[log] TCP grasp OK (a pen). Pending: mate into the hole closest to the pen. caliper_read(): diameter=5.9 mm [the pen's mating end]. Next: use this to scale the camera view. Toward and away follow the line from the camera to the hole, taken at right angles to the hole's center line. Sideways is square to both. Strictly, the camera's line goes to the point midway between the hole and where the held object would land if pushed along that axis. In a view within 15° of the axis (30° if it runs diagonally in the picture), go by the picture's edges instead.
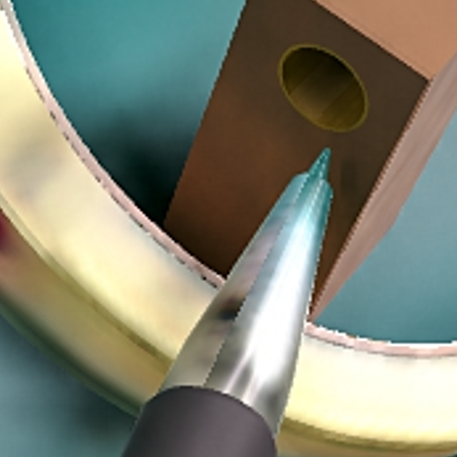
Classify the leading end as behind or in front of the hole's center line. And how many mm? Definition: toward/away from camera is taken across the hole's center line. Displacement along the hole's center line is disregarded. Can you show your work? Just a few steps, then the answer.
Leading end at [327, 151], hole at [323, 88]
Gap along the axis ≈ 2.9 mm
Pushed straight in, it lands at [346, 130]
Its miss has a component of 14.6 px away from the viewer
Scale that way ≈ 8.45 px/mm
Offset = 14.6 / 8.45 = 1.7 mm
Answer: 1.7 mm behind
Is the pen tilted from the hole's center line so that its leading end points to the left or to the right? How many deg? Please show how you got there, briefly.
Leading end at [327, 151]
20 mm back along its center line: [242, 354]
If it were straight, that would be at [175, 317]
The difference has a component of 74.0 px to the right
At about 14.56 px/mm, that's 74.0 / 14.56 = 5.1 mm
Its tail end leans asin(5.1 / 20) = 15° that way, so its leading end points to the left
Answer: 15° left
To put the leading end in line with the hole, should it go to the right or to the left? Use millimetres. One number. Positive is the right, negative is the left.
-3.5
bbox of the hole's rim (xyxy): [281, 47, 365, 128]
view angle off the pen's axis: 49°
